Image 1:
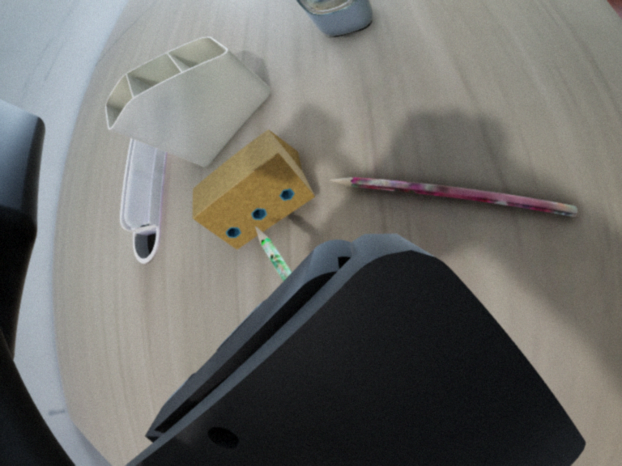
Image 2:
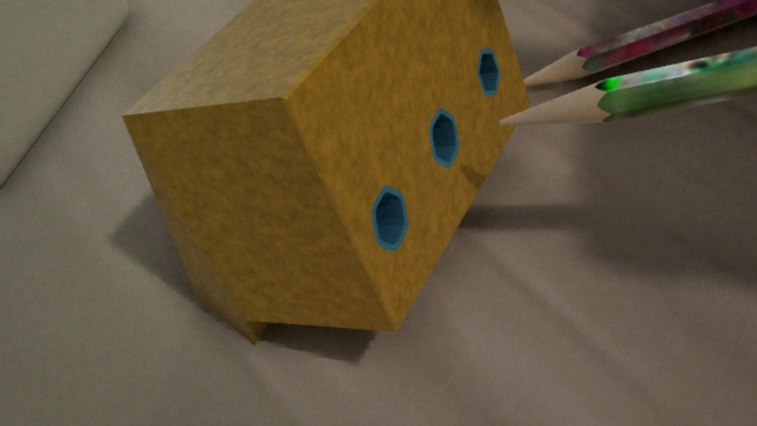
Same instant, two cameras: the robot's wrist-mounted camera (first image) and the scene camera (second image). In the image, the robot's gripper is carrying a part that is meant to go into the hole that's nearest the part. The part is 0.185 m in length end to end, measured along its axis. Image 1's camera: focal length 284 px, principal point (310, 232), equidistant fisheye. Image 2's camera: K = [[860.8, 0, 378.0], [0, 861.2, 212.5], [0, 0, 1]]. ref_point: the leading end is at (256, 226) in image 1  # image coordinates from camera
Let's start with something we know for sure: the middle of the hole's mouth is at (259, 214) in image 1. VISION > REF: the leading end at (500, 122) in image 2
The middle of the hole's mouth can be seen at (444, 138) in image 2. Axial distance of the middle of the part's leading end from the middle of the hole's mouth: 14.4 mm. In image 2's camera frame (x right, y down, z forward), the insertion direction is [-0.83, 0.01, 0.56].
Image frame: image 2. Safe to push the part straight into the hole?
Not yet. Tilt the part's rear end 7° toward the bottom of the picture and 11° to the near side, pivoting on its leading end. Shift the part 2 mm toward the bottom of the picture and 5 mm to the far side. Then guide it straight in.
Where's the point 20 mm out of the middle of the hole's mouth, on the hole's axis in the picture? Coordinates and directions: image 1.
(264, 233)
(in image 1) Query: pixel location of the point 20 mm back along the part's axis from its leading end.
(266, 243)
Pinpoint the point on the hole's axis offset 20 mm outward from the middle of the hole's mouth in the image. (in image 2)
(539, 131)
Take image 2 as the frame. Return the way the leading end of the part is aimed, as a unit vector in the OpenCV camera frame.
[-0.91, 0.16, 0.39]
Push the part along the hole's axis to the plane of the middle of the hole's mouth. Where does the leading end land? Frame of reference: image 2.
(432, 128)
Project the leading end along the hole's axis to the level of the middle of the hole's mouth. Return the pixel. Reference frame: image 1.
(252, 213)
